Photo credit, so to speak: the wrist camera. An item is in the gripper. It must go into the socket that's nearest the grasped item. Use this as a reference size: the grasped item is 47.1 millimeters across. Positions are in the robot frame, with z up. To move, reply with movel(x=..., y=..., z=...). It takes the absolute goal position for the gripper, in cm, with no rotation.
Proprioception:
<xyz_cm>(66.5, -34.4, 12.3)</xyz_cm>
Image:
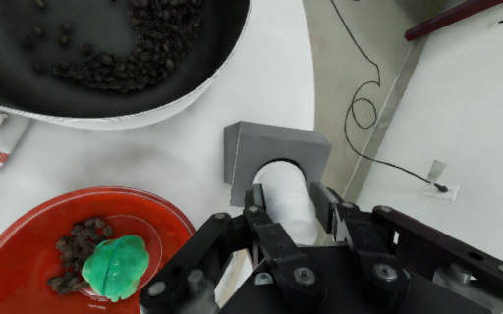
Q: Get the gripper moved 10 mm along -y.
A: movel(x=66.5, y=-35.4, z=12.3)
